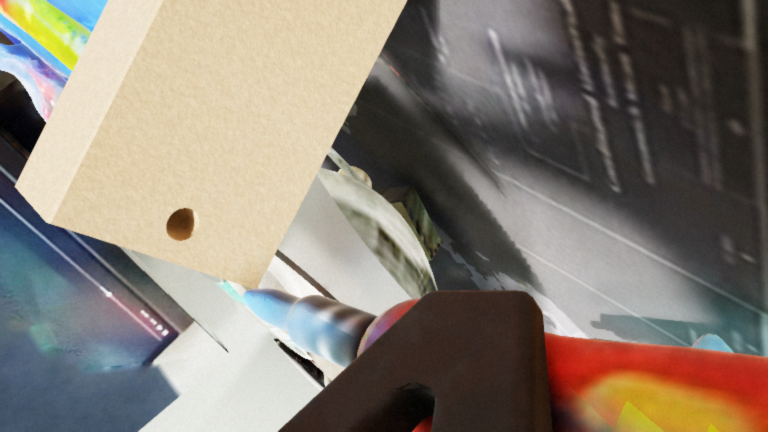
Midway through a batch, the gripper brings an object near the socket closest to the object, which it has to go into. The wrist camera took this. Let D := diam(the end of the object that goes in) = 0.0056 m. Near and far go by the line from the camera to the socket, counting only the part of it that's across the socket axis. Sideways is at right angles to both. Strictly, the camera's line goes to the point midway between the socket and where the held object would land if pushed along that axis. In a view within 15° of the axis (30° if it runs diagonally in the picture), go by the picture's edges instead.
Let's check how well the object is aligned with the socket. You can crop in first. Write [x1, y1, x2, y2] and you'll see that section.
[100, 122, 410, 432]
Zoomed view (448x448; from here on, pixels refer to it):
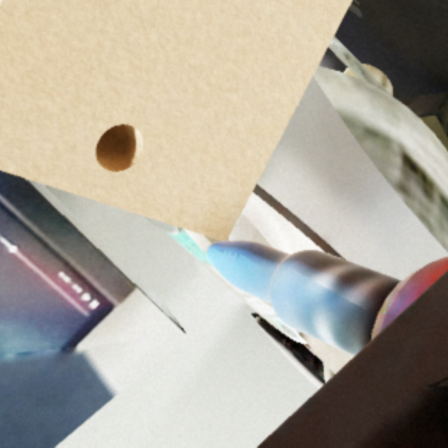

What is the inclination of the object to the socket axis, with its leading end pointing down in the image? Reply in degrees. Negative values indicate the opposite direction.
+12

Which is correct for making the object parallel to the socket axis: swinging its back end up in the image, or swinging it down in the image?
Down

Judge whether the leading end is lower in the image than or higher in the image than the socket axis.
Lower

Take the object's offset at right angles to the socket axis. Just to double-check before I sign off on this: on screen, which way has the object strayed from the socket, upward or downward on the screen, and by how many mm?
Downward, 2.1 mm

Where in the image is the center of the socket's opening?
(119, 148)

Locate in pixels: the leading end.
(212, 250)

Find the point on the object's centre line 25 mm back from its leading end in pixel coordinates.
(362, 311)

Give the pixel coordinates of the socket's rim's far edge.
(136, 162)

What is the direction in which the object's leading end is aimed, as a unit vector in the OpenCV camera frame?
[-0.70, -0.17, 0.70]

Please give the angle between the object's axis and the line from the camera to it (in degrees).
39°

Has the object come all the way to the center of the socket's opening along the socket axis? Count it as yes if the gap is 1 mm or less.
No

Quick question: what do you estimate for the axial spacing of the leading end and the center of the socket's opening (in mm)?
24.9 mm

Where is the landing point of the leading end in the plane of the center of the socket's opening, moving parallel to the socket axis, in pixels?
(115, 166)

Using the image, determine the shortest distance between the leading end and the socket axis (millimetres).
2.5 mm
